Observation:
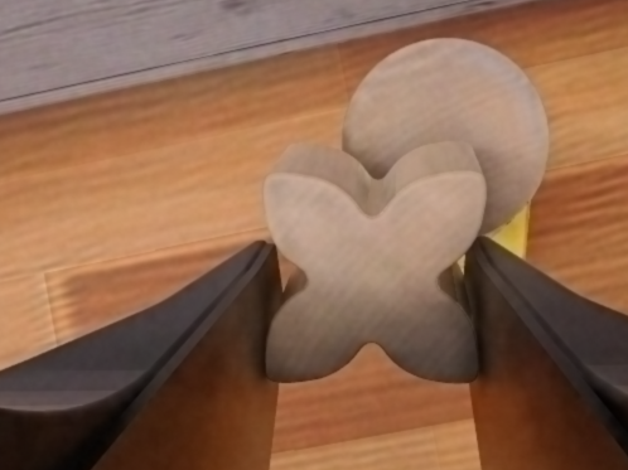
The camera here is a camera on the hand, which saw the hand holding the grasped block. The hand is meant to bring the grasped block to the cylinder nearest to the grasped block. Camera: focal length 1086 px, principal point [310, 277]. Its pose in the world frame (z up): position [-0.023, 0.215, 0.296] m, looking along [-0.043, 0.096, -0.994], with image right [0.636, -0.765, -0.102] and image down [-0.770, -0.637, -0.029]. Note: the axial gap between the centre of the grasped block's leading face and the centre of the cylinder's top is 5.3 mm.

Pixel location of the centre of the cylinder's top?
[444, 140]
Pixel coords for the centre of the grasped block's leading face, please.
[377, 233]
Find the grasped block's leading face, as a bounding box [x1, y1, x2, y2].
[281, 140, 473, 321]
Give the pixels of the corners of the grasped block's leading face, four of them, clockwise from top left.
[281, 142], [473, 140], [471, 321], [286, 321]
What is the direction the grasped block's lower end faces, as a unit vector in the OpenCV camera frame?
[0.09, -0.25, 0.96]
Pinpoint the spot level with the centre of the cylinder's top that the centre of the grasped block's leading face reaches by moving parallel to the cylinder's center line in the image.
[378, 235]
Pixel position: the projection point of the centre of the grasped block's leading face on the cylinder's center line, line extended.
[445, 133]
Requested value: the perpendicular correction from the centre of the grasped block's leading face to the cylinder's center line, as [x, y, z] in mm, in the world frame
[15.6, 1.4, 0.0]
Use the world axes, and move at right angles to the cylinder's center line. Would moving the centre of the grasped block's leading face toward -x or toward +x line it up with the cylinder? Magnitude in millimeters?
+x, 15.6 mm
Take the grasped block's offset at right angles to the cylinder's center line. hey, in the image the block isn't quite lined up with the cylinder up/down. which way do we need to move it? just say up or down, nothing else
up
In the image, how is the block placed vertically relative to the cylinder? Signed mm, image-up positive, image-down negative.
-12.9 mm
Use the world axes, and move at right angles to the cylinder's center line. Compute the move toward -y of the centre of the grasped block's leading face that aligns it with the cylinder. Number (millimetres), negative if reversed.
-1.4
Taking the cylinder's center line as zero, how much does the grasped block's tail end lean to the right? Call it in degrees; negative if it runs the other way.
+0.7
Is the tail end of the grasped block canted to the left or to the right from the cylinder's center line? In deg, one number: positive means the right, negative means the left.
+0.7
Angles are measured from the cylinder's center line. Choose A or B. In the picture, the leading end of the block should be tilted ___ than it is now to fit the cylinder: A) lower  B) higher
A
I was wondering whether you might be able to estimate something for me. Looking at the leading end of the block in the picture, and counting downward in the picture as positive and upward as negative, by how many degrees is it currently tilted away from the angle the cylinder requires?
-16.3°
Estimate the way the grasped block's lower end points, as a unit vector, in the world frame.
[0.21, 0.19, -0.96]
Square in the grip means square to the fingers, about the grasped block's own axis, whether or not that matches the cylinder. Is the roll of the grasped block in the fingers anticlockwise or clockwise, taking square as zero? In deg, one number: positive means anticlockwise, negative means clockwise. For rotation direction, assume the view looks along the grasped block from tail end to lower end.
-0.7
